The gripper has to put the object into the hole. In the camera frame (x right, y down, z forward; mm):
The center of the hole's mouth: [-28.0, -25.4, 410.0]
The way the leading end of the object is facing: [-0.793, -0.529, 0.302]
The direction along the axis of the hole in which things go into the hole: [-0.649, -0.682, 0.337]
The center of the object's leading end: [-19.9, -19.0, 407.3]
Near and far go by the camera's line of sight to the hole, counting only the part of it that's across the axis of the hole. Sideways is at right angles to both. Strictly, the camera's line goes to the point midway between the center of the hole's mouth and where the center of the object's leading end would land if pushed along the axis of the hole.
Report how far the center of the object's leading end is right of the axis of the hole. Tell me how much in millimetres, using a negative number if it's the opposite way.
1.4

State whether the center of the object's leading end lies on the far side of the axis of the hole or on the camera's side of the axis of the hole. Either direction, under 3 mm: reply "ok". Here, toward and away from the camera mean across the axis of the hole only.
ok

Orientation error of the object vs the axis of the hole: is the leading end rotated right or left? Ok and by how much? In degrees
left, 12°
